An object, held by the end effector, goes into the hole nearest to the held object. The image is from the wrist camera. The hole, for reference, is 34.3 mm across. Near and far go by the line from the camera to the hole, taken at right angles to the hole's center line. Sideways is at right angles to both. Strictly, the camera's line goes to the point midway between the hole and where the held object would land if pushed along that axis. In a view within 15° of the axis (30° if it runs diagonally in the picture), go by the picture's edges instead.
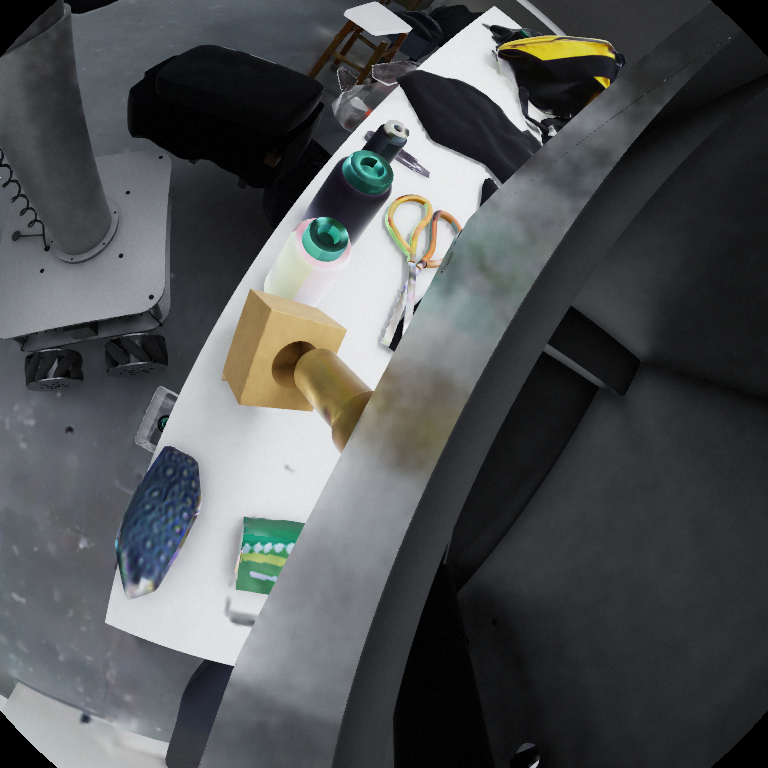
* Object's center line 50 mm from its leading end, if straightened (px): [358, 413]
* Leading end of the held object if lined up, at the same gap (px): [301, 371]
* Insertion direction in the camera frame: [-0.58, -0.48, 0.65]

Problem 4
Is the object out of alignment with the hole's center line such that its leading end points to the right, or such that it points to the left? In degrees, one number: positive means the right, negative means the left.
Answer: +2

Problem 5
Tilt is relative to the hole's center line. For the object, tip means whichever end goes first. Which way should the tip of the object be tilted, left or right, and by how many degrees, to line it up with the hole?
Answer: Left, 2 degrees
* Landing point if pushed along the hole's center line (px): [311, 365]
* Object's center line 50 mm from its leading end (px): [347, 405]
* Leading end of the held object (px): [317, 371]

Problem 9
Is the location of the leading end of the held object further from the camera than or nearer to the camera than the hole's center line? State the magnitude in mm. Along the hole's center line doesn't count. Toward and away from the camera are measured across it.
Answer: Further, 8.5 mm
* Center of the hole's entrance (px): [296, 365]

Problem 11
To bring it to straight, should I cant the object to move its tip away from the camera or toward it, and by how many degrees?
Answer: Tip toward the camera, 11°

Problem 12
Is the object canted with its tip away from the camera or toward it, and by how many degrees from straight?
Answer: Tip away from the camera, 11°
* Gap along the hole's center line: 9.0 mm
